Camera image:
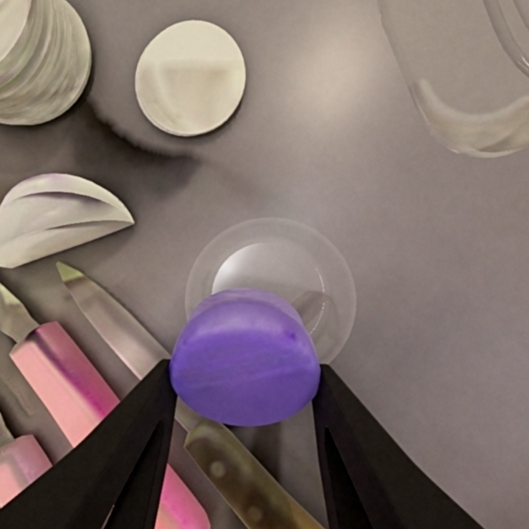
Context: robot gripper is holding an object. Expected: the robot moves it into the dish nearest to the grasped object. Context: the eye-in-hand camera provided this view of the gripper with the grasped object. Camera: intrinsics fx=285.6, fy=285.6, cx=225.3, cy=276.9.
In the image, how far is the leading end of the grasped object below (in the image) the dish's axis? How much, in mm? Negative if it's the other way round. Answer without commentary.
9.1
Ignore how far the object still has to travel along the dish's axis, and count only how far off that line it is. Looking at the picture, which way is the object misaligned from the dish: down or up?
Down
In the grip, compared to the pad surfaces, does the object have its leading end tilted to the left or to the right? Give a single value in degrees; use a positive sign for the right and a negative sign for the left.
0
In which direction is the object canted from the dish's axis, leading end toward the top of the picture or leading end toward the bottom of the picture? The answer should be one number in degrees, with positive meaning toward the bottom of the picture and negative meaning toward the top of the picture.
-27
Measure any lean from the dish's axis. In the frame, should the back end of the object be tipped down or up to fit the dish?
up
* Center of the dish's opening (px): (268, 303)
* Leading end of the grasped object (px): (244, 336)
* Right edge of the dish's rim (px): (351, 304)
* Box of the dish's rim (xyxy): [190, 223, 350, 380]
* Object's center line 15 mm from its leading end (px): (243, 373)
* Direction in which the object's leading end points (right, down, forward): [0.08, -0.51, 0.86]
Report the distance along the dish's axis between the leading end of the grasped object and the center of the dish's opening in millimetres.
Unclear from nearly end-on: roughly 6 to 17 mm. A side view would help.
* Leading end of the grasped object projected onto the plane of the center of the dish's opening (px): (245, 328)
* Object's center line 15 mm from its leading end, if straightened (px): (243, 351)
